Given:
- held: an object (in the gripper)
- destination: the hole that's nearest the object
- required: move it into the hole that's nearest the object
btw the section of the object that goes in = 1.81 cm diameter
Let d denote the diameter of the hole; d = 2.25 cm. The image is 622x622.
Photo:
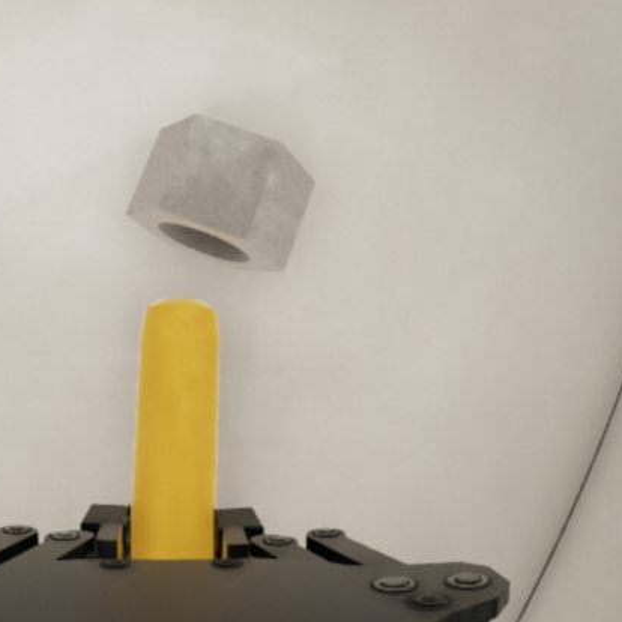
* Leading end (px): (181,301)
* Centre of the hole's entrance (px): (203,243)
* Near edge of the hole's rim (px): (207,233)
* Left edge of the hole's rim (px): (157,225)
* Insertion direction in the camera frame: [0.35, -0.91, 0.22]
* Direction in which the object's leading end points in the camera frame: [0.03, -0.97, 0.24]
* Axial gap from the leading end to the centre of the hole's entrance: 14.2 mm
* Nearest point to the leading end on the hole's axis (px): (181,300)
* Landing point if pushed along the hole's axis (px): (203,243)
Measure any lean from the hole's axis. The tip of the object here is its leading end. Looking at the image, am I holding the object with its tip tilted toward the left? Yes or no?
Yes
